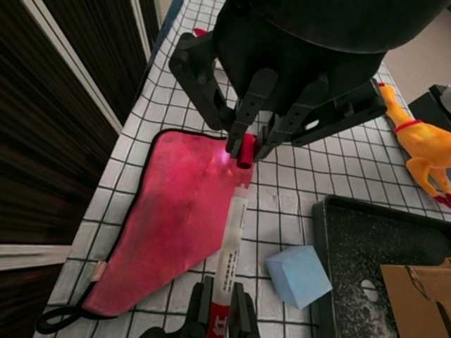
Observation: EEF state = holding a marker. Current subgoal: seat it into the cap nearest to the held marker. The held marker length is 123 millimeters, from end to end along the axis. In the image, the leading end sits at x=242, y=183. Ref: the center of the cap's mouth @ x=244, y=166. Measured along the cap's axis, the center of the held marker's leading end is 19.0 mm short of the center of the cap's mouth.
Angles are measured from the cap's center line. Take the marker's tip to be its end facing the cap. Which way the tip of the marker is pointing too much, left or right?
It points too much to the right.
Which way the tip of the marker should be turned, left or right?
It should be turned to the left.
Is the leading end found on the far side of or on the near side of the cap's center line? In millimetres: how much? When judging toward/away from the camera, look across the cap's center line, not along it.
1 mm to the near side
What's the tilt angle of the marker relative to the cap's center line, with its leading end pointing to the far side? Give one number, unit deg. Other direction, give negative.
0
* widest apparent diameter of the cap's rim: 14 px
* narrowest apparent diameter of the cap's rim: 6 px
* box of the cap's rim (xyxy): [237, 162, 251, 169]
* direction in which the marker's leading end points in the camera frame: [0.22, -0.89, 0.41]
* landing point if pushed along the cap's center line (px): x=244, y=165
